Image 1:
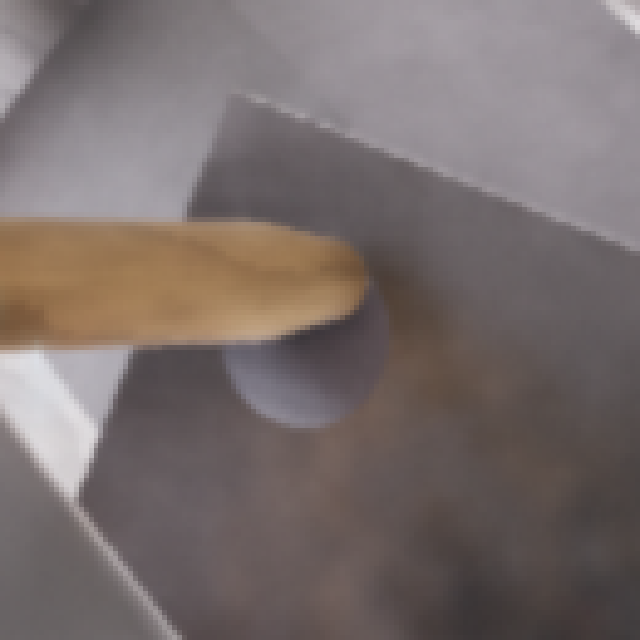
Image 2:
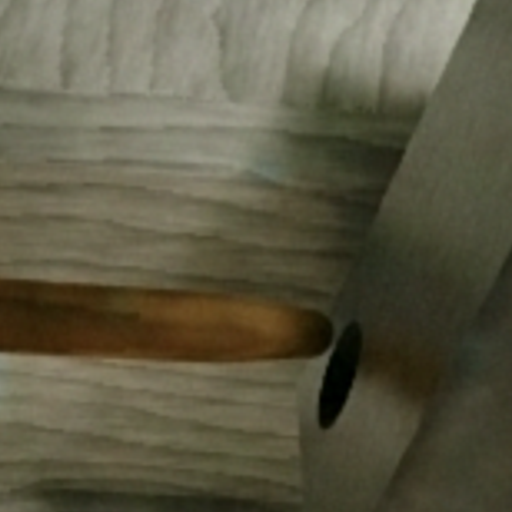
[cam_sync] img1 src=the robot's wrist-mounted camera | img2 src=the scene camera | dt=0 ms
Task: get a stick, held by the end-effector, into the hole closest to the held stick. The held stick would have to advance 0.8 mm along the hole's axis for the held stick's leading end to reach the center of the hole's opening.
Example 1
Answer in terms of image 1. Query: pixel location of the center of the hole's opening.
(304, 334)
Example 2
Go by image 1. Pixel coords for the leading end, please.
(346, 278)
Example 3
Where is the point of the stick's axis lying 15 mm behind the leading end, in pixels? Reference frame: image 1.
(179, 281)
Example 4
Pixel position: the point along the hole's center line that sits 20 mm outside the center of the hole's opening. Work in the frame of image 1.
(165, 279)
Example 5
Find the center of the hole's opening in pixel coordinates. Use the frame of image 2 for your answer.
(339, 374)
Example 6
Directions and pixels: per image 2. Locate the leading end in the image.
(332, 334)
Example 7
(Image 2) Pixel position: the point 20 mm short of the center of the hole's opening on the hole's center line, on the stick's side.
(61, 289)
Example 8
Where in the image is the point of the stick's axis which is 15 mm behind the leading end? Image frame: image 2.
(124, 322)
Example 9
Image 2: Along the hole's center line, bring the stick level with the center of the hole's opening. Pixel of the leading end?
(343, 338)
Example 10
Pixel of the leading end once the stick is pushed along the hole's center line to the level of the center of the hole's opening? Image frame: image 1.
(351, 281)
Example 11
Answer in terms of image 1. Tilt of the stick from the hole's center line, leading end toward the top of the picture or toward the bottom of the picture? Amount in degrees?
up, 11°
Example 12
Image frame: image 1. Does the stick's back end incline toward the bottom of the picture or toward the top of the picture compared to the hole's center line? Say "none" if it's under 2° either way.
down
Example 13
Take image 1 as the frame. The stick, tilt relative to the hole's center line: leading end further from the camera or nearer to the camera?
nearer
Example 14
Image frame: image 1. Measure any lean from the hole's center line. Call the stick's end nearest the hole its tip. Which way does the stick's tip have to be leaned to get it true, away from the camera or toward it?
Away
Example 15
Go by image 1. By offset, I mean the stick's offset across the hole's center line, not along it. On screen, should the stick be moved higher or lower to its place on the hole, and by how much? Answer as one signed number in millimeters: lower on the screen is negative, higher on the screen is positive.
-3 mm
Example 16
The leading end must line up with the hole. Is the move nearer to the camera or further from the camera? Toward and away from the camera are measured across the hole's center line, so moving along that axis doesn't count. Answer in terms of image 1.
further
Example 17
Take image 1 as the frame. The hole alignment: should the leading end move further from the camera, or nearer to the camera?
further
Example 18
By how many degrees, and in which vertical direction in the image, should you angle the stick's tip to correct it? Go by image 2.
13° down
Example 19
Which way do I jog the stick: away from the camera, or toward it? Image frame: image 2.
toward
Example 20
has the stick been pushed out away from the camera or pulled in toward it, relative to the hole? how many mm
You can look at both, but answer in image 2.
pushed out away from the camera, 2 mm
